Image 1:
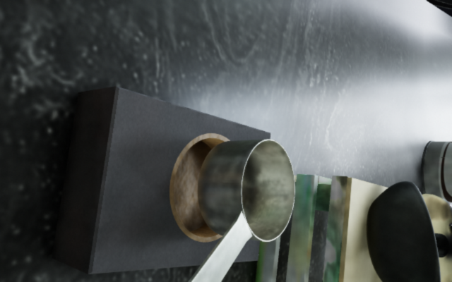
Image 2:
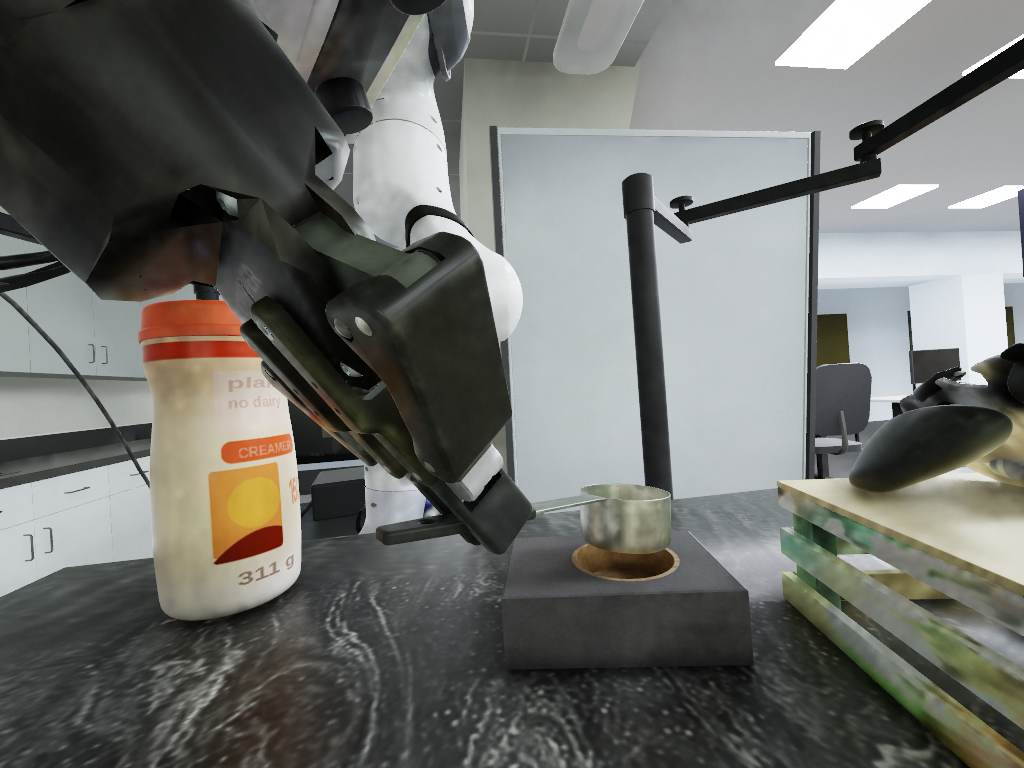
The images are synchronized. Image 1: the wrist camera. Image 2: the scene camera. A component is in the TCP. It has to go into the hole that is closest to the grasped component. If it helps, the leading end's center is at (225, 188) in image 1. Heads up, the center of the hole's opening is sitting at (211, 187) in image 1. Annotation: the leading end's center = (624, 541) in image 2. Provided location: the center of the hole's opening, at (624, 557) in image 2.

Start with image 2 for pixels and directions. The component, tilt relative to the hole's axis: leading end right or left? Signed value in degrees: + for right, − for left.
-3.9
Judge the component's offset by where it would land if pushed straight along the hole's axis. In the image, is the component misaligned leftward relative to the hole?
No
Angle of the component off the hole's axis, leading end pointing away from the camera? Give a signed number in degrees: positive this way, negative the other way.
-3.7
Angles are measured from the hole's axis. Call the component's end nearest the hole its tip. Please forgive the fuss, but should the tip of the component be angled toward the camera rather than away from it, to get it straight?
No
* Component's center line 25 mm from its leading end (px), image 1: (273, 189)
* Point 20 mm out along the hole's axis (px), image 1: (245, 190)
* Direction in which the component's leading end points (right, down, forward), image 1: [-0.79, 0.04, 0.61]
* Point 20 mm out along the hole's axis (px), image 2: (621, 515)
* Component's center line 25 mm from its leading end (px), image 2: (624, 488)
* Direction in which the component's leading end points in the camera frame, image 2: [-0.01, 1.00, -0.05]
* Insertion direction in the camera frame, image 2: [0.07, 1.00, -0.01]
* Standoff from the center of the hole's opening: 7.6 mm
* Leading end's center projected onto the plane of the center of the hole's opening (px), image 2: (625, 557)
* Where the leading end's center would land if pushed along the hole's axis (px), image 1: (213, 186)
